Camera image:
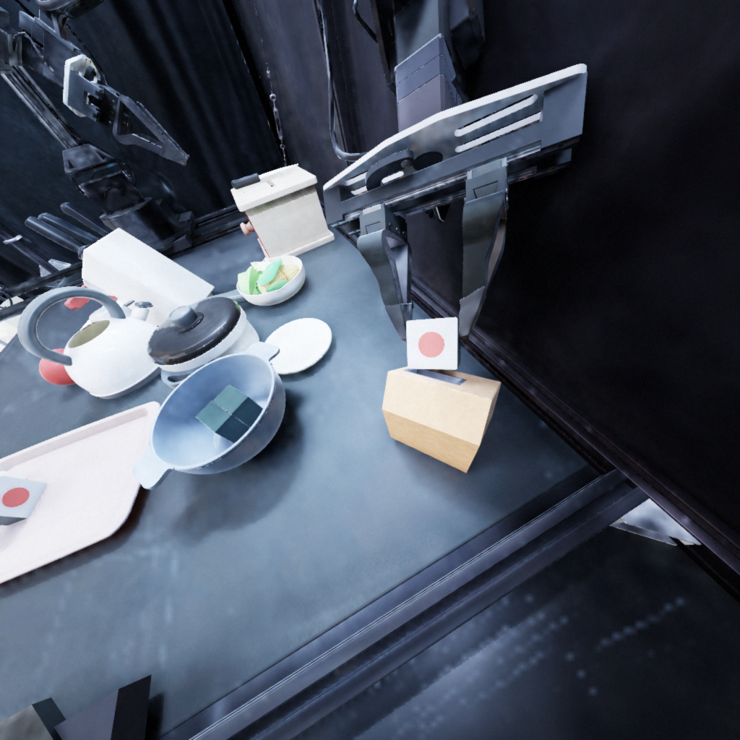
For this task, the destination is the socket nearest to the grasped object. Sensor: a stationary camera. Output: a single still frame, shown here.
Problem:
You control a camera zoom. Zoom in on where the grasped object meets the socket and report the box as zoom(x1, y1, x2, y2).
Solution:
zoom(390, 300, 500, 410)
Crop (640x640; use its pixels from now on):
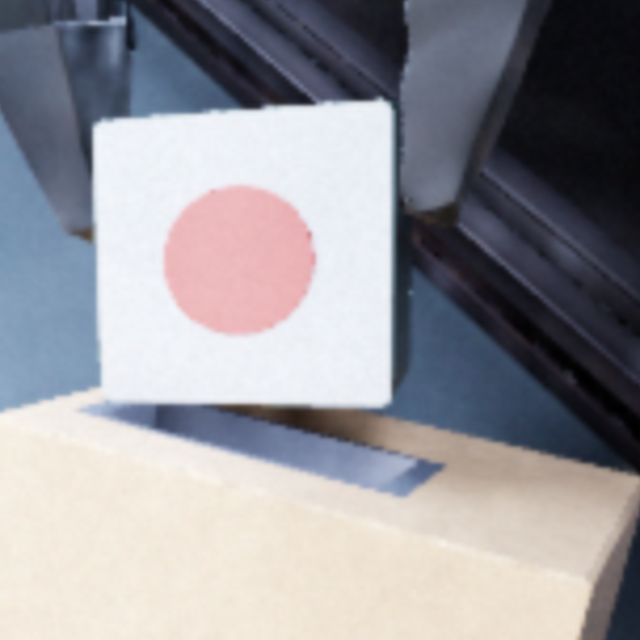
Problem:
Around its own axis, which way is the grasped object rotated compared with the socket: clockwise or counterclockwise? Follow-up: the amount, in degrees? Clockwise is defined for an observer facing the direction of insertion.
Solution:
counterclockwise, 7°
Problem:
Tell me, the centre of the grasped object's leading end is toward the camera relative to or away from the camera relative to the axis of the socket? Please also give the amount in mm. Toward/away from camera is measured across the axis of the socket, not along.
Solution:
Unclear from this view: somewhere between 4.0 mm toward and 8.0 mm away. A closer look or another angle would help.
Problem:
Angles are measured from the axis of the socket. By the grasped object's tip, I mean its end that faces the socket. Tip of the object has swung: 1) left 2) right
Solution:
2
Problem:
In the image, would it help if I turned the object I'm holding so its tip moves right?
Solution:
No
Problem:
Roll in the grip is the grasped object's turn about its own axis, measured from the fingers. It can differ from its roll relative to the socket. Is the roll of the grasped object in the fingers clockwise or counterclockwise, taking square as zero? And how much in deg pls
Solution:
counterclockwise, 5°
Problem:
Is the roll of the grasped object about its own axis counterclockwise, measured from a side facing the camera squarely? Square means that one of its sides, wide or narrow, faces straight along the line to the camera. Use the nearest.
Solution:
no
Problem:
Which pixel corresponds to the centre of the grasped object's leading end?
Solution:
(256, 388)
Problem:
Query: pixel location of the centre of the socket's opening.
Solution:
(258, 437)
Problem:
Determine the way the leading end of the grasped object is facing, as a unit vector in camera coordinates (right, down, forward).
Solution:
[0.07, 0.98, 0.19]
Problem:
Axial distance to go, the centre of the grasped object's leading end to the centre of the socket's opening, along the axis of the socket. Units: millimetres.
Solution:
6.3 mm
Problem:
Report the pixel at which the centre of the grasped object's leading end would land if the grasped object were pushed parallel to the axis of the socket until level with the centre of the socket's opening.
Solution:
(247, 435)
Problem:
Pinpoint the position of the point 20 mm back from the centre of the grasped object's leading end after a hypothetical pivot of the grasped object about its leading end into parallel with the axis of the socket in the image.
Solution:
(287, 237)
